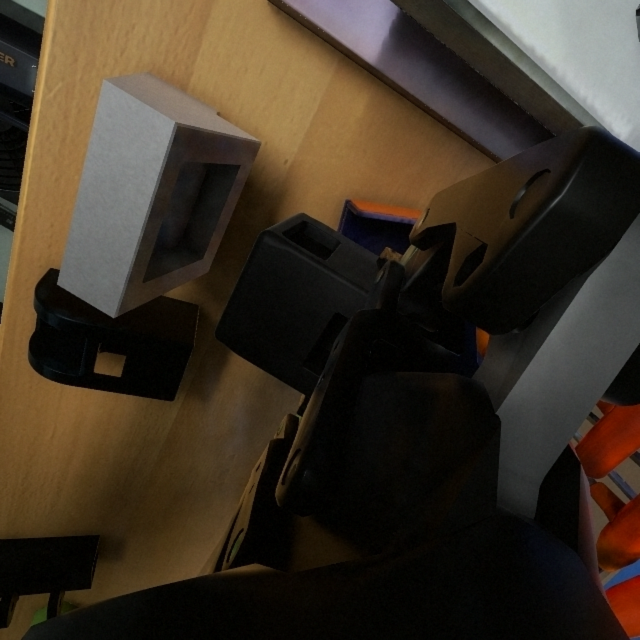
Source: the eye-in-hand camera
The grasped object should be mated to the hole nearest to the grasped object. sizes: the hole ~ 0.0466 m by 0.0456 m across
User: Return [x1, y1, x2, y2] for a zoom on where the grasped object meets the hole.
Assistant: [50, 80, 430, 460]
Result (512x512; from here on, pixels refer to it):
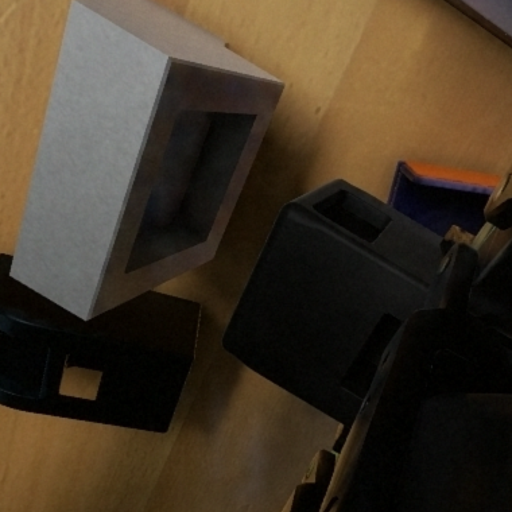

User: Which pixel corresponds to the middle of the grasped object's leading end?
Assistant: (279, 255)

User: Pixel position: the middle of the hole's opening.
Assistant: (195, 188)

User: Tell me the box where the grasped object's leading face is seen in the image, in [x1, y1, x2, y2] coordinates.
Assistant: [214, 175, 335, 347]

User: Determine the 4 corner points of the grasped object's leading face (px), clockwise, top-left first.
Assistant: (281, 200), (335, 175), (277, 291), (214, 347)

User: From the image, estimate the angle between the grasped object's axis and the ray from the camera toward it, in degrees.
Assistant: 78.7°

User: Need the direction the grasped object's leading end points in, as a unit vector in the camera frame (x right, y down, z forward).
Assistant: [-0.86, -0.52, -0.01]

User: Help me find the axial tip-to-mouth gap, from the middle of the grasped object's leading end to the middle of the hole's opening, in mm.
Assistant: 32 mm

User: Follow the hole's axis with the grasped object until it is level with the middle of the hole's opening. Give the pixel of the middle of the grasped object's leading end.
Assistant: (180, 196)

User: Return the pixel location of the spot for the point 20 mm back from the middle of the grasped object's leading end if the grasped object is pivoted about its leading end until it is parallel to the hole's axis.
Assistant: (340, 292)

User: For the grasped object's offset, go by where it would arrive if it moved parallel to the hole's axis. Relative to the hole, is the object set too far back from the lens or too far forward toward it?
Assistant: Too far forward toward the lens, 6 mm.

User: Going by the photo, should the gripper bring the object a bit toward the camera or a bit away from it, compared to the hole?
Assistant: A bit away from the camera, 6 mm.

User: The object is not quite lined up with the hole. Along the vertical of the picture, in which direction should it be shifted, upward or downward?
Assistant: Upward

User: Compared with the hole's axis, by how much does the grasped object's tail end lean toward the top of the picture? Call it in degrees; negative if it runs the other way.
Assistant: -0.3

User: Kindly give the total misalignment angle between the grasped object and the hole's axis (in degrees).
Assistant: 0.7°
